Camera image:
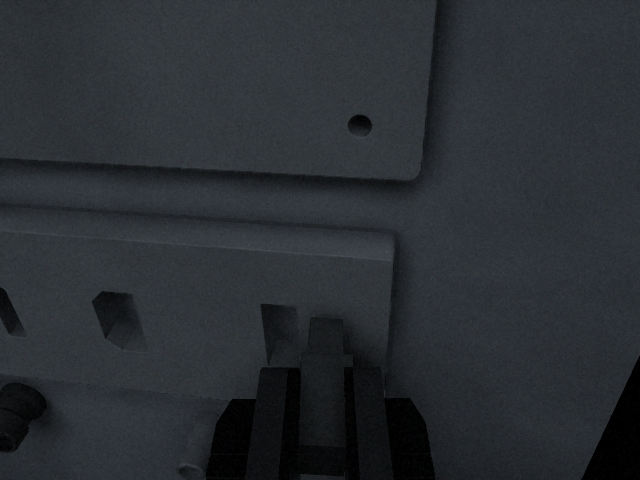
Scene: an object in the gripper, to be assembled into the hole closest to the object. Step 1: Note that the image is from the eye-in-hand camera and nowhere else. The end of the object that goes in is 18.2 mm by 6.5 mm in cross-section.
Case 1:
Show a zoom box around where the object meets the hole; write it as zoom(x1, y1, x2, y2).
zoom(180, 250, 410, 480)
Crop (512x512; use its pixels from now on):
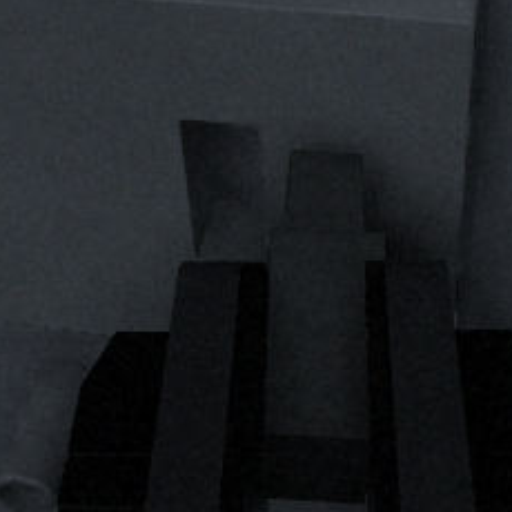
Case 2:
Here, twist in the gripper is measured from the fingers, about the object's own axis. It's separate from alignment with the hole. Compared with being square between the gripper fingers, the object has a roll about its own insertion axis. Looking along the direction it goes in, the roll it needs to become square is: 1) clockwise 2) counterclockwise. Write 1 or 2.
2
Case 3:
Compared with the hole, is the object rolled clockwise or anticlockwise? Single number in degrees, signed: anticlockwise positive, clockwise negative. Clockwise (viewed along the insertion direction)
-7
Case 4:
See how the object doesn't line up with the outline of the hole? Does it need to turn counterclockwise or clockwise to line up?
counterclockwise
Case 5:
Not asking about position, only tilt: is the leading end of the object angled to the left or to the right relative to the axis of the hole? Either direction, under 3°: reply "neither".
Left
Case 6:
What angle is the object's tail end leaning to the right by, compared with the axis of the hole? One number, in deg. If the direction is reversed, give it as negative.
8
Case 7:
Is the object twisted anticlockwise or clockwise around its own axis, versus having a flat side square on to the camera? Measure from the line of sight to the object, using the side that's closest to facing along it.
Clockwise
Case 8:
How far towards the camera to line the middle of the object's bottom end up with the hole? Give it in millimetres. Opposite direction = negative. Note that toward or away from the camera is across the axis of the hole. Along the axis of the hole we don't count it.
-2.1
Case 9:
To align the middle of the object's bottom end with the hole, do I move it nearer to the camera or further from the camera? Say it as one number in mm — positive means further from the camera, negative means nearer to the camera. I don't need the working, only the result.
2.1
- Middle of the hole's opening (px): [226, 197]
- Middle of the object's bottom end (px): [317, 218]
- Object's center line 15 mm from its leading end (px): [316, 354]
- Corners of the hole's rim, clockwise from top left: [178, 120], [259, 127], [269, 268], [195, 260]
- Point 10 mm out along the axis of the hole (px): [202, 278]
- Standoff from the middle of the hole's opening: 1.6 mm
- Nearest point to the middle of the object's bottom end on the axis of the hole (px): [222, 209]
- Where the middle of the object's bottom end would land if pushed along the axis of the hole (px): [320, 205]
